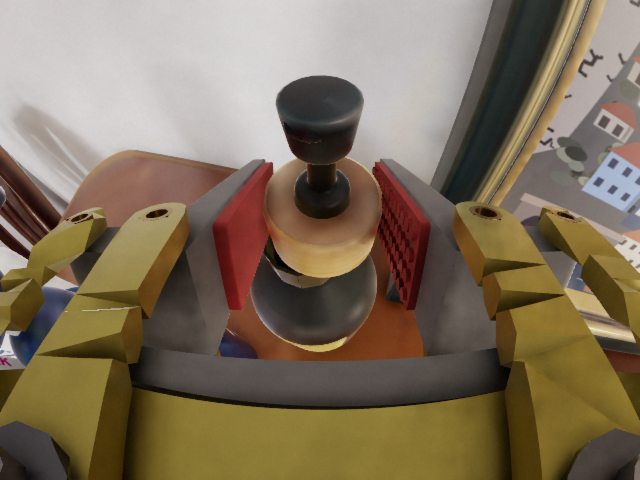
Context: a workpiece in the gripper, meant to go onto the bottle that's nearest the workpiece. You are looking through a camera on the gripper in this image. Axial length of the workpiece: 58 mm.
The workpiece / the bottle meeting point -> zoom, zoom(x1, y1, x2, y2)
zoom(200, 100, 460, 360)
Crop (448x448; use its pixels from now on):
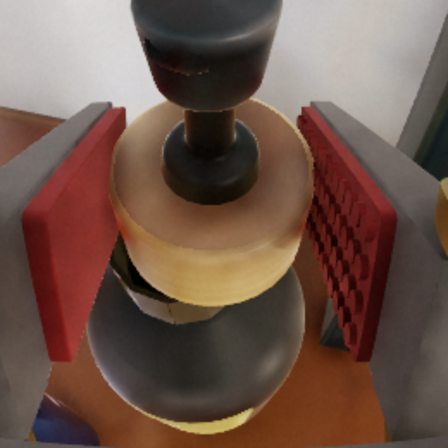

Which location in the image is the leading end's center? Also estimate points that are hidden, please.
[212, 225]

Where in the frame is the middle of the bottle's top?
[175, 233]

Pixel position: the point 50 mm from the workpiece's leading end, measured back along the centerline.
[207, 38]

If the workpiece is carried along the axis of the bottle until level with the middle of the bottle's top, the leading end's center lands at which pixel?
[212, 232]

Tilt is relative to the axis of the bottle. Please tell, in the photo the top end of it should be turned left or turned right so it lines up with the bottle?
left

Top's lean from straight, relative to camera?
5° away from the camera.

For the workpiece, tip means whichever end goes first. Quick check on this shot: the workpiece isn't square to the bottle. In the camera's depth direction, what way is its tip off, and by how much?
Toward the camera, 5°

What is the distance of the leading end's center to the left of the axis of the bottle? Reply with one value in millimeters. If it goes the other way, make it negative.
-8

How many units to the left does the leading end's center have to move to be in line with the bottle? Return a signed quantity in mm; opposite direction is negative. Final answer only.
8
